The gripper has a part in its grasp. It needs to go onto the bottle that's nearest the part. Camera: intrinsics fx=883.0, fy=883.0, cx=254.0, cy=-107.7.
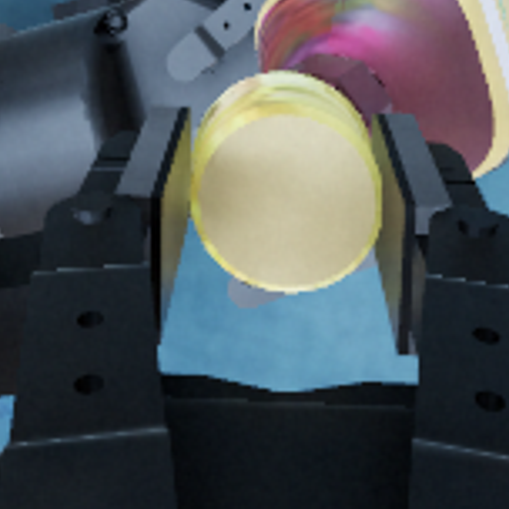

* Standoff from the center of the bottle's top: 16 mm
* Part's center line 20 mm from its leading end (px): (283, 195)
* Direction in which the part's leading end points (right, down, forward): [0.02, 0.01, 1.00]
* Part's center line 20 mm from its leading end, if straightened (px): (240, 194)
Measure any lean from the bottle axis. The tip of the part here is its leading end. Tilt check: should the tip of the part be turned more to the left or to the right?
right
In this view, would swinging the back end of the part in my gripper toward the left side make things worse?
No
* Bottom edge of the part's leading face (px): (282, 248)
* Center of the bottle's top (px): (306, 135)
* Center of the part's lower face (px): (282, 159)
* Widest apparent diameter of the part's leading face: 179 px
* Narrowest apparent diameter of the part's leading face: 174 px
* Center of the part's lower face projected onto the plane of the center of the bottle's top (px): (309, 135)
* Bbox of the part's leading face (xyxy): [193, 71, 371, 246]
